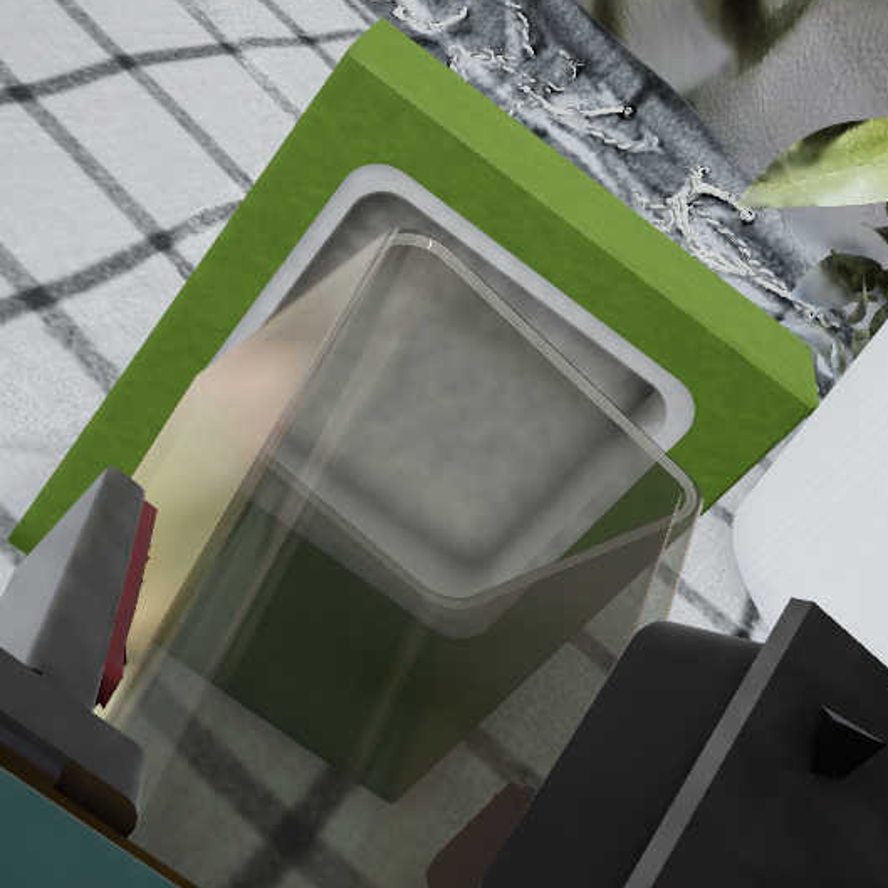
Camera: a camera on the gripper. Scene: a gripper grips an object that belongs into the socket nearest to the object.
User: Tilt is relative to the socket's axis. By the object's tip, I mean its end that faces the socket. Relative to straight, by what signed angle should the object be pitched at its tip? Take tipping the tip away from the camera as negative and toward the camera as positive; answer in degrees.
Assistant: -18°

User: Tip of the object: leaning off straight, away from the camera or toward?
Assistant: Toward

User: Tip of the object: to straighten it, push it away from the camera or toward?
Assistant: Away

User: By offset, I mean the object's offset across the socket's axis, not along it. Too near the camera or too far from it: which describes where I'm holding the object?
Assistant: Too near the camera.

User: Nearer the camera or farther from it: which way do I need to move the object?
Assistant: Farther from it.

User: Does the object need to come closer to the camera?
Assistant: No.

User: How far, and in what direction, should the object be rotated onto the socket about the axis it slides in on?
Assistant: 10 degrees counterclockwise

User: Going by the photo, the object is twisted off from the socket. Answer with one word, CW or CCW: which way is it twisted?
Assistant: CW

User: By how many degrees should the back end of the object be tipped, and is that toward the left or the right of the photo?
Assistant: 3°, toward the right.

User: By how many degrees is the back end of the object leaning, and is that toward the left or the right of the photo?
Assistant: 3°, toward the left.

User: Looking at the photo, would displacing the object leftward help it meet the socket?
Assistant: Yes
